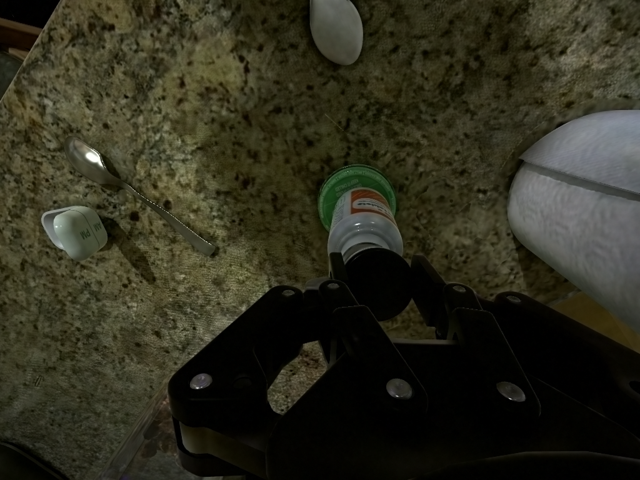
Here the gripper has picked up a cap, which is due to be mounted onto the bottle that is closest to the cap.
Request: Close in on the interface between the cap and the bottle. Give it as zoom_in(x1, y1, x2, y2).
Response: zoom_in(310, 210, 430, 330)
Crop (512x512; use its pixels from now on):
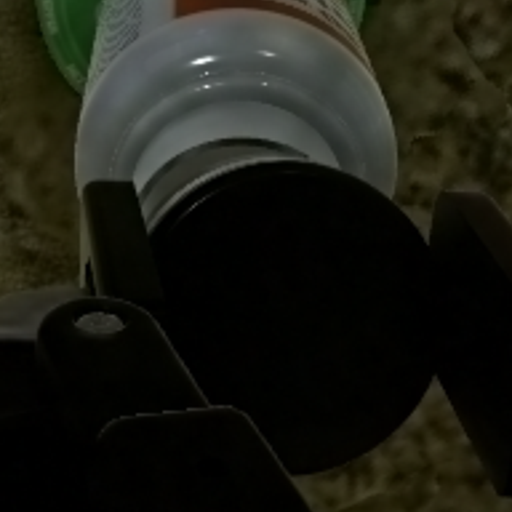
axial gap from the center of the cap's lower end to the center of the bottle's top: 8.3 mm
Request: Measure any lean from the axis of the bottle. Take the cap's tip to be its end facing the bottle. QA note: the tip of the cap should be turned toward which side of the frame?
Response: Right
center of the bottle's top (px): (240, 241)
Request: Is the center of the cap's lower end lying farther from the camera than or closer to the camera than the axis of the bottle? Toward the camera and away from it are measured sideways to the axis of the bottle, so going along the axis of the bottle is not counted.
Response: farther
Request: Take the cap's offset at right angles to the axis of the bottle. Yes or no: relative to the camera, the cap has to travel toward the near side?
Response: Yes
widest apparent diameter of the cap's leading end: 296 px
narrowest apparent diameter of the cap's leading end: 289 px
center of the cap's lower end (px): (267, 300)
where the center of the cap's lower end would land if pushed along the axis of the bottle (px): (263, 270)
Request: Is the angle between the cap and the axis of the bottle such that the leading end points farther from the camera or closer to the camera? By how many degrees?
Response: farther, 18°
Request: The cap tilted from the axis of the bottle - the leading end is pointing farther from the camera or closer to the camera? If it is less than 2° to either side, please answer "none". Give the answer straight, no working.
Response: farther
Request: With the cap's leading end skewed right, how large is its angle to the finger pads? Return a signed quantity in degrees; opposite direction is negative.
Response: 0
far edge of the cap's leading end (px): (290, 443)
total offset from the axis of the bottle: 5.6 mm
